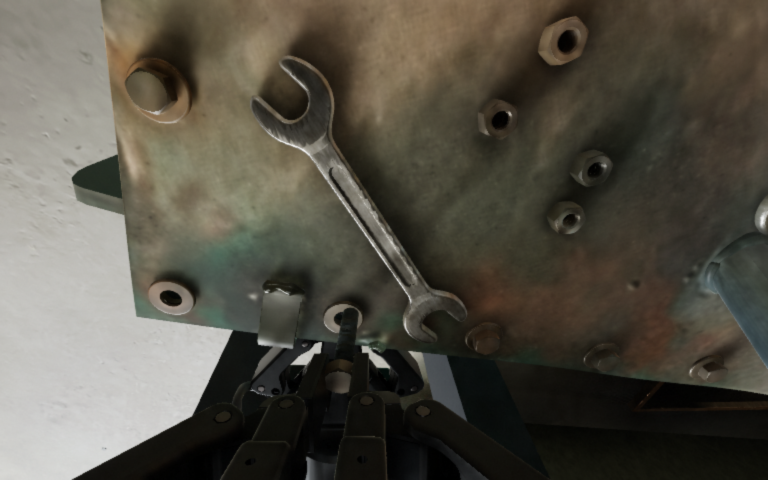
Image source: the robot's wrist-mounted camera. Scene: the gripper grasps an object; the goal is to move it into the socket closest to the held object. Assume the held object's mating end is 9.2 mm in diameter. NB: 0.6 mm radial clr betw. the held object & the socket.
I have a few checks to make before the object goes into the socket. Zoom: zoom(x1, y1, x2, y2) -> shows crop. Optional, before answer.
zoom(310, 280, 410, 380)
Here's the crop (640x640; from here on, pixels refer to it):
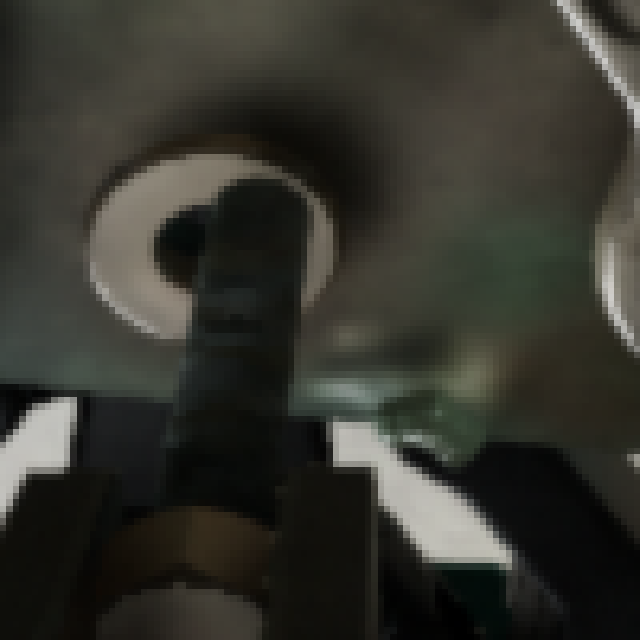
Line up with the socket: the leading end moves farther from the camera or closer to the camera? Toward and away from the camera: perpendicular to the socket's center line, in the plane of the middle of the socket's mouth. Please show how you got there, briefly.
Leading end at (262,211), socket at (214,250)
Gap along the axis ≈ 2.7 mm
Pushed straight in, it lands at (263,191)
Its miss has a component of 59.9 px closer to the camera
Scale that way ≈ 8.61 px/mm
Offset = 59.9 / 8.61 = 7.0 mm
=> farther
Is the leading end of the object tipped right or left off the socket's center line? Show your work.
Leading end at (262,211)
30 mm back along its center line: (220,472)
If it were straight, that would be at (255,474)
The difference has a component of 35.4 px left
At about 13.27 px/mm, that's 35.4 / 13.27 = 2.7 mm
Its back end leans asin(2.7 / 30) = 5° that way, so its leading end points right
=> right
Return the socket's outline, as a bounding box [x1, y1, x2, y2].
[152, 202, 275, 296]
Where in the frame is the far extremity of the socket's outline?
(212,297)
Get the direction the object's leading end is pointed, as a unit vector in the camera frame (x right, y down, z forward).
[0.02, -0.46, 0.89]
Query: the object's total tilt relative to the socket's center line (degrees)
5 degrees
